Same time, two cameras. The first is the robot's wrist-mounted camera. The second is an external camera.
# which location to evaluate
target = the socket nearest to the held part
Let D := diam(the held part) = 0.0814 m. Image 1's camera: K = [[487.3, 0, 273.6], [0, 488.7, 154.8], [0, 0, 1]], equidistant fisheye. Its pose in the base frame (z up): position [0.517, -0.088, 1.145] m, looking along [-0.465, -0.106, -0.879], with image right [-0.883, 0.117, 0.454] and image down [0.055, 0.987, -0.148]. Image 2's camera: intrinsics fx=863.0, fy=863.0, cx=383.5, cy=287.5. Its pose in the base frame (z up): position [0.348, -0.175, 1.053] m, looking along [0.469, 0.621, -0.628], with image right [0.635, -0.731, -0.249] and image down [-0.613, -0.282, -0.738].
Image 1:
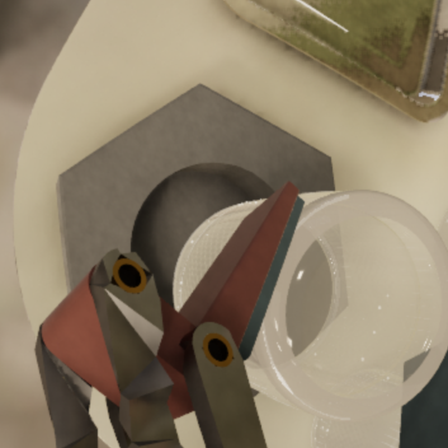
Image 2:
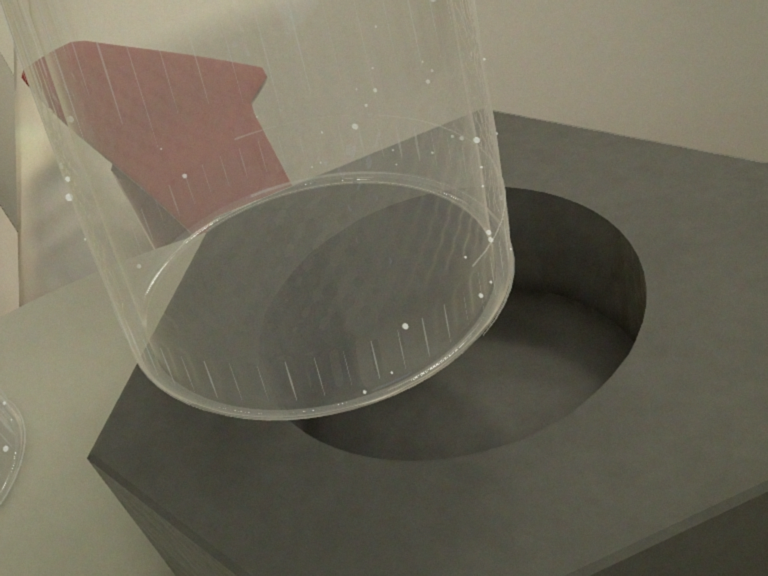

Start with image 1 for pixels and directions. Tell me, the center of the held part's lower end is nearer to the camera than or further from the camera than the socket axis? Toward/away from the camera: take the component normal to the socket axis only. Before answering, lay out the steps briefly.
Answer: Image 1: leading end at (260, 290), socket at (218, 251)
Image 2: leading end at (319, 279), socket at (442, 302)
Let g be the gap along the axis, d the offset away from image 1's camera, and s the offset downward in image 1
s ≈ 14.7 mm
In image 1 it looks 20.5 mm out along the axis: 0.35 g + 0.93 d - 0.09 s = 20.5
In image 2 it looks 11.7 mm out along the axis: 0.76 g - 0.27 d + 0.6 s = 11.7
Solving: g = 10.7 mm, d = 19.4 mm
=> Further
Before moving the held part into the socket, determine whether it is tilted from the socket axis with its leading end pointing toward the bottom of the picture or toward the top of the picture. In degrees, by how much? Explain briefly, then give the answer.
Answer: Leading end at (260, 290)
50 mm back along its center line: (307, 299)
If it were straight, that would be at (318, 303)
The difference has a component of 2.6 px toward the top of the picture
At about 2.72 px/mm, that's 2.6 / 2.72 = 1.0 mm
Its tail end leans asin(1.0 / 50) = 1° that way, so its leading end points toward the bottom of the picture
=> Down, 1°
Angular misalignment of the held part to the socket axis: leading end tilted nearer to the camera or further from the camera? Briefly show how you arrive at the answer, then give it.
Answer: Leading end at (260, 290)
50 mm back along its center line: (307, 299)
If it were straight, that would be at (318, 303)
The difference has a component of 11.3 px nearer to the camera
At about 2.32 px/mm, that's 11.3 / 2.32 = 4.9 mm
Its tail end leans asin(4.9 / 50) = 6° that way, so its leading end points further from the camera
=> Further
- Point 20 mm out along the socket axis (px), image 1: (234, 252)
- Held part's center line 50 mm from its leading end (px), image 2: (261, 56)
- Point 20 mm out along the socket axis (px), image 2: (422, 228)
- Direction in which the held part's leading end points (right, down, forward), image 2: [0.16, 0.77, 0.61]
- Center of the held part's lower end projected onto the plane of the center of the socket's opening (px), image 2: (334, 315)
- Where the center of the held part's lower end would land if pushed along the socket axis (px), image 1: (250, 288)
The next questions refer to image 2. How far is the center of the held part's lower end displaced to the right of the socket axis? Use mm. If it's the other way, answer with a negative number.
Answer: -23.0
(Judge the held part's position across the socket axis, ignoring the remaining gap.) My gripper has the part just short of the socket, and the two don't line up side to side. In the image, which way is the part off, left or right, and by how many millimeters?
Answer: Left, 23.0 mm
